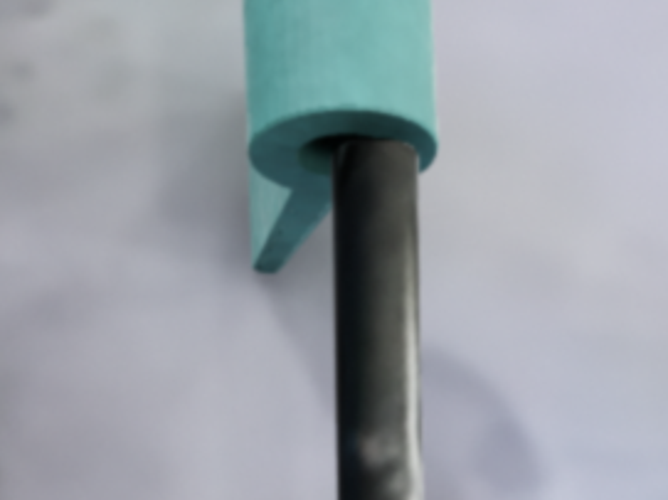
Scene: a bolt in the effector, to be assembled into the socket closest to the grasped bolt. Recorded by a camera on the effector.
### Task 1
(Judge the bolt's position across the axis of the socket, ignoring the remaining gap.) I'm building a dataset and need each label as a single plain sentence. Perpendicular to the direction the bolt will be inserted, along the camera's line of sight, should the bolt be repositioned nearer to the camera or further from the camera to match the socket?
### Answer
It should be repositioned further from the camera.
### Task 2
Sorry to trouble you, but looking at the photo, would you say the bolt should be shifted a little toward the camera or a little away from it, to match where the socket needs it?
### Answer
away
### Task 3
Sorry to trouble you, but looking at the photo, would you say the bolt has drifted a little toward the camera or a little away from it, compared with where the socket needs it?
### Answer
toward
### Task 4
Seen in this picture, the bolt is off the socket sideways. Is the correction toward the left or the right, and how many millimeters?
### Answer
Toward the left, 5 mm
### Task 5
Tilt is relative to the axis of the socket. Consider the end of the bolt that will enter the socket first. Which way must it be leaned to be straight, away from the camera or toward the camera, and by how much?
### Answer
Away from the camera, 4°
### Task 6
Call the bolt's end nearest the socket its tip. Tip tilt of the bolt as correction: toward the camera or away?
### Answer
As correction, the tip should be tilted 4° away from the camera.
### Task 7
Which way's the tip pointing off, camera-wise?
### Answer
Toward the camera.
